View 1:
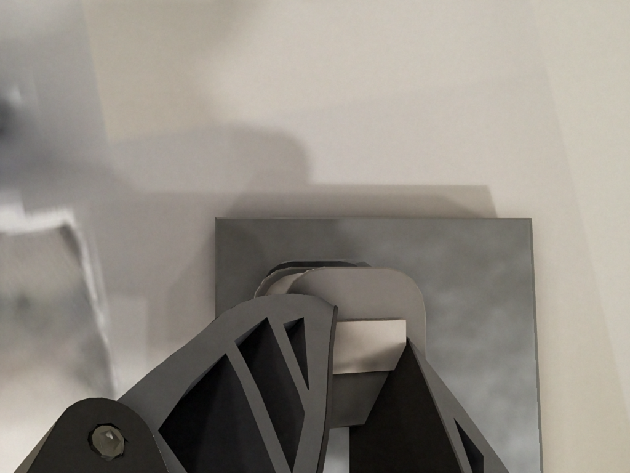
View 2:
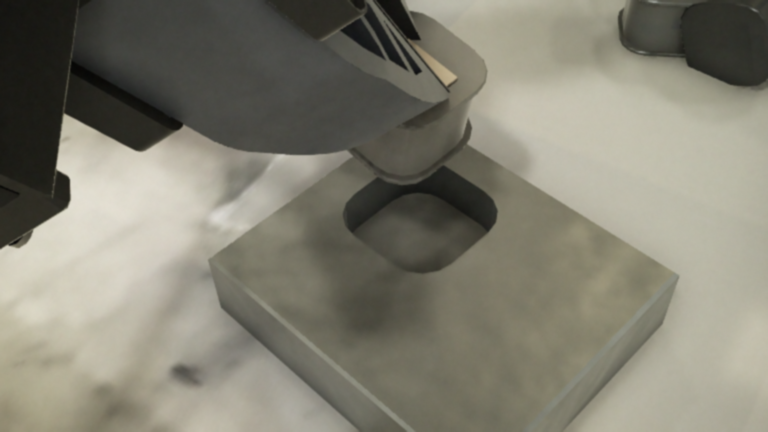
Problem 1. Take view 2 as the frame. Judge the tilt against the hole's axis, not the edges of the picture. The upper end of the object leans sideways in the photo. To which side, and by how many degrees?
Right, 7°
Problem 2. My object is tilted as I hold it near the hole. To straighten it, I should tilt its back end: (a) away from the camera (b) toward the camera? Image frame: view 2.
a
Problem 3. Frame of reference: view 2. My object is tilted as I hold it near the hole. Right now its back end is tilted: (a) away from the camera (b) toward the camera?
b
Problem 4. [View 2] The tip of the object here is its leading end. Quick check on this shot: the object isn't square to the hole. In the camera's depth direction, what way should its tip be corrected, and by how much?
Toward the camera, 10°
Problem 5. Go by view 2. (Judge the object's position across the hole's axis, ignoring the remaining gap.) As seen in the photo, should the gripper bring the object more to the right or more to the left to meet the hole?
It should bring it more to the right.
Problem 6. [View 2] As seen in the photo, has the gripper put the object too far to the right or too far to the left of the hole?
It has put it too far to the left.
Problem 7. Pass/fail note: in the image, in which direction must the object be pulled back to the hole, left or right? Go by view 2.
Right
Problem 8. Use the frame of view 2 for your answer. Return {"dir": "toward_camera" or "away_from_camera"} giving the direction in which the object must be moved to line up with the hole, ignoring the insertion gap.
{"dir": "toward_camera"}
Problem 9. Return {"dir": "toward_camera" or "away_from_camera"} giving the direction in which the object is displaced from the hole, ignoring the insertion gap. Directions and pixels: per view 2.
{"dir": "away_from_camera"}
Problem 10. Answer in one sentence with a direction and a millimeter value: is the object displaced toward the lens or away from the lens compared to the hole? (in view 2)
It is displaced 3 mm away from the lens.
